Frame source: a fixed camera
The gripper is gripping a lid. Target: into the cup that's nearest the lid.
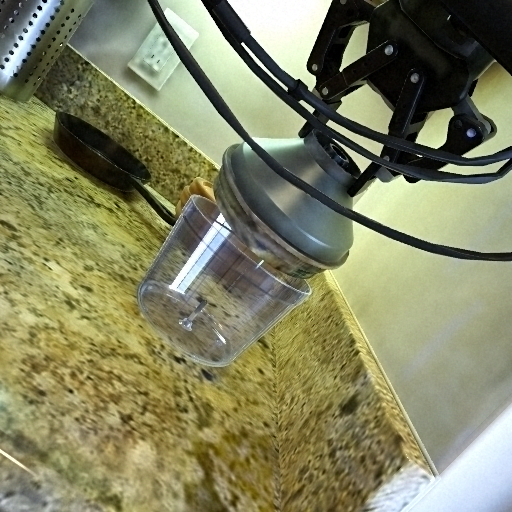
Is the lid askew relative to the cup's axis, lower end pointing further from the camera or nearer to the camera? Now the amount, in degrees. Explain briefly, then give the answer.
If it were straight, the lid would be seen about 83° from end-on
It's seen about 66° from end-on
Its top leans 83 - 66 = 17° nearer to the camera, so its lower end points further from the camera
Answer: 17° further
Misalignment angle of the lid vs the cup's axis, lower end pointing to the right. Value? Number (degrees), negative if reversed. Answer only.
-5
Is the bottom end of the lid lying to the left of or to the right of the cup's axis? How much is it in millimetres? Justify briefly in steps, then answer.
Lower end at x=268, y=223, cup at x=252, y=243
Gap along the axis ≈ 22.5 mm
Pushed straight in, it lands at x=252, y=243
Its miss has a component of 0.3 px to the left
Scale that way ≈ 1.13 px/mm
Offset = 0.3 / 1.13 = 0.3 mm
Answer: 0.3 mm left
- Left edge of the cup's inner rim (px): x=195, y=196
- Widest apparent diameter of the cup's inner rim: 149 px
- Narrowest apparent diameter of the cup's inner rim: 25 px
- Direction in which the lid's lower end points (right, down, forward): [-0.64, 0.62, 0.46]
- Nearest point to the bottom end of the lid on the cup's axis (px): x=268, y=223
